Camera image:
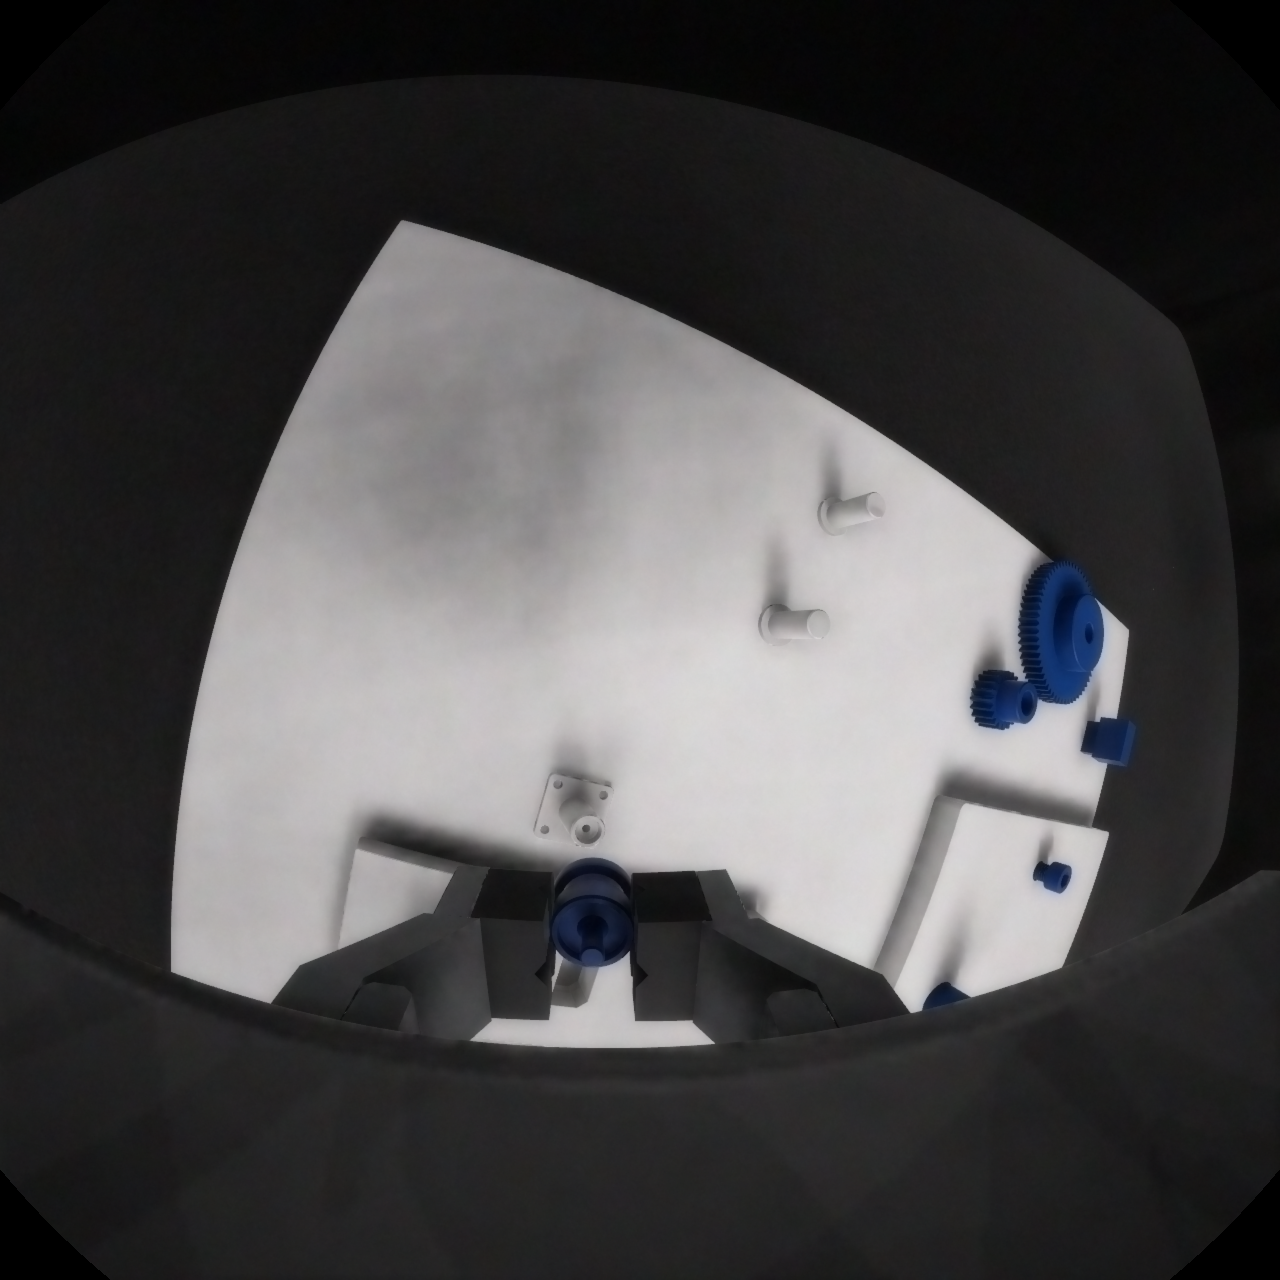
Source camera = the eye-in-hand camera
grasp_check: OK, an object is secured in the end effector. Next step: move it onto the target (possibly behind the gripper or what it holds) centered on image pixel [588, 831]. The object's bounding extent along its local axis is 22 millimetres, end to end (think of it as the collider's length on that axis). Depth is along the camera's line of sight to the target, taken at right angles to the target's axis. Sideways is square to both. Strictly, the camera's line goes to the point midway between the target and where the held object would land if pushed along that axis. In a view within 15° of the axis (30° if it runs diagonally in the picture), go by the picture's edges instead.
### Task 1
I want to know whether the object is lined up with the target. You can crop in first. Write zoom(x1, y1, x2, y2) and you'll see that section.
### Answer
zoom(450, 750, 740, 1040)
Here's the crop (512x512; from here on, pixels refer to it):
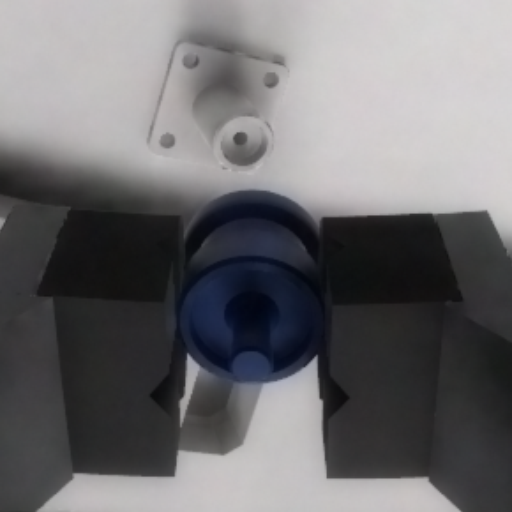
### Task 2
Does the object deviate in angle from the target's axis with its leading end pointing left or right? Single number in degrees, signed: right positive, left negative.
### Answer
+12
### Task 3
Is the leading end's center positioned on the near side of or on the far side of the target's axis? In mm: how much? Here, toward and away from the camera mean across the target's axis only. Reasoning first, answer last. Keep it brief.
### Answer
Leading end at x=253, y=252, target at x=244, y=143
Gap along the axis ≈ 32.9 mm
Pushed straight on, it lands at x=190, y=146
Its miss has a component of 27.2 px to the near side
Scale that way ≈ 7.07 px/mm
Offset = 27.2 / 7.07 = 3.8 mm
Final answer: Near side, 3.8 mm
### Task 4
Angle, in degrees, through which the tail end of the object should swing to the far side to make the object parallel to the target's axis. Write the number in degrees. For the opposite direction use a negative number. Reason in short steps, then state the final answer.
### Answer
Leading end at x=253, y=252
20 mm back along its center line: x=251, y=351
If it were straight, that would be at x=315, y=350
The difference has a component of 29.4 px to the near side
At about 9.94 px/mm, that's 29.4 / 9.94 = 3.0 mm
Its tail end leans asin(3.0 / 20) = 9° that way, so its leading end points to the far side
Final answer: +9
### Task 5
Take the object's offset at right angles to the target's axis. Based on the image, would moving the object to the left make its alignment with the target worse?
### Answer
Yes
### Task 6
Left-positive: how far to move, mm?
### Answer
-6.1 mm
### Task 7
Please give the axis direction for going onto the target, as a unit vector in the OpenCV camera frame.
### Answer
[-0.32, -0.01, 0.95]
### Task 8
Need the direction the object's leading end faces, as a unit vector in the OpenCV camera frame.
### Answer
[-0.07, 0.01, 1.00]
